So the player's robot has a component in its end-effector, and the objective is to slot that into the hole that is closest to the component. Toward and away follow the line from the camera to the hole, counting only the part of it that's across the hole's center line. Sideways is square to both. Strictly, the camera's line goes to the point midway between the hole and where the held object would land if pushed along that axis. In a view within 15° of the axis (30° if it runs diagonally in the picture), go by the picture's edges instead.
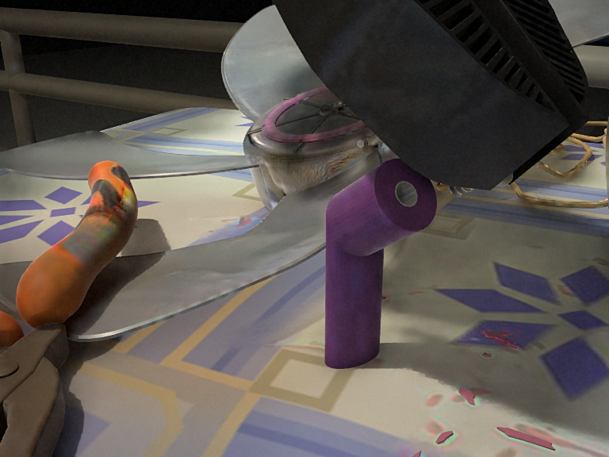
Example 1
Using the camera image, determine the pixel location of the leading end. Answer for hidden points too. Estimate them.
[448, 190]

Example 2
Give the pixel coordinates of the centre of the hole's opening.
[406, 193]

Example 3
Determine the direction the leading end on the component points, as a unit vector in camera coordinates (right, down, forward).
[-0.62, 0.31, 0.72]

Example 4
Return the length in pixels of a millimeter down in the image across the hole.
4.1

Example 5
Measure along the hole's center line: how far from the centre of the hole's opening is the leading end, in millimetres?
8.4 mm

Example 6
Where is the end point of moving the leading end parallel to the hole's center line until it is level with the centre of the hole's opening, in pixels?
[426, 202]

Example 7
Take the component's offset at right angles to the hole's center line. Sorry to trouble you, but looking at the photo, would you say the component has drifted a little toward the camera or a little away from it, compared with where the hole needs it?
away

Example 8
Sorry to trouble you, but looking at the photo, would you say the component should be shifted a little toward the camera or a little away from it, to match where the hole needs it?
toward

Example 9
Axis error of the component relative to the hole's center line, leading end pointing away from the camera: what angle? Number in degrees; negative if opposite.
-11

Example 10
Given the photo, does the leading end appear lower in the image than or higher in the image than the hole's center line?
lower
